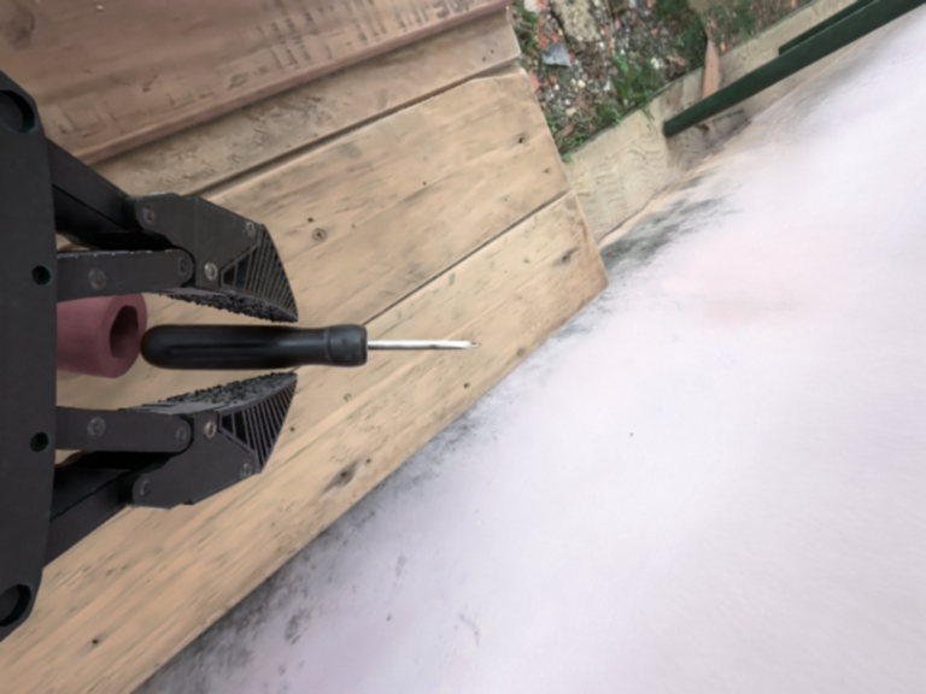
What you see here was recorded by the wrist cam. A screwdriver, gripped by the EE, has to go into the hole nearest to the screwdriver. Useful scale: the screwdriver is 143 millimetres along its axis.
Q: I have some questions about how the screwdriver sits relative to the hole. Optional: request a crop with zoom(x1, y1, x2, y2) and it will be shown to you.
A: zoom(30, 240, 320, 530)
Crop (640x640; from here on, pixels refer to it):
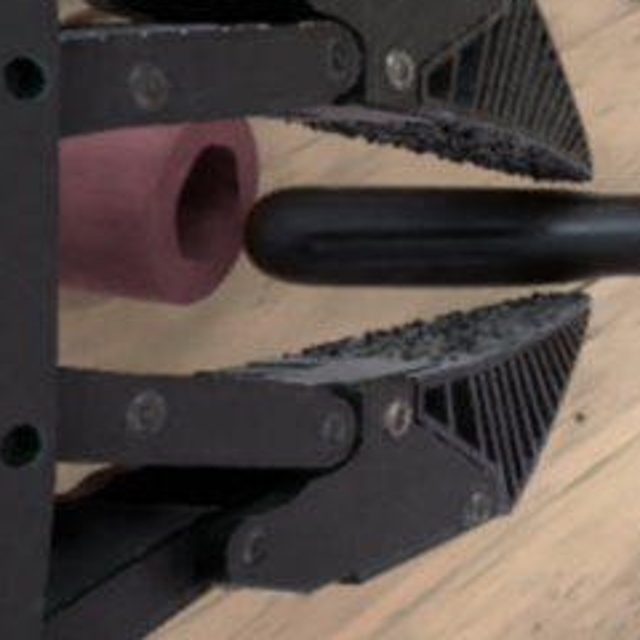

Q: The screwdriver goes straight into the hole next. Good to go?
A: Not yet. Tilt the screwdriver's tail end 9.6° toward the bottom of the picture and 2.5° away from the viewer, pivoting on its leading end. Shift the screwdriver 4.3 mm toward the top of the picture and 10.0 mm toward the viewer. Then guide it straight in.
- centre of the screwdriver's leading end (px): (247, 234)
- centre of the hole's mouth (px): (209, 204)
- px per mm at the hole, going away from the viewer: 2.8
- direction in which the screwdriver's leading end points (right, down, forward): [-0.98, 0.00, -0.18]
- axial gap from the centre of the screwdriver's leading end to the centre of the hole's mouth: 2.8 mm
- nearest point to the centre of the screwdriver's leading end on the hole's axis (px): (227, 207)
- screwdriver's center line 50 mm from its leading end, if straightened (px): (532, 278)
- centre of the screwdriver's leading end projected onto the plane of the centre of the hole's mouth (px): (230, 231)
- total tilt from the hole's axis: 10.0°
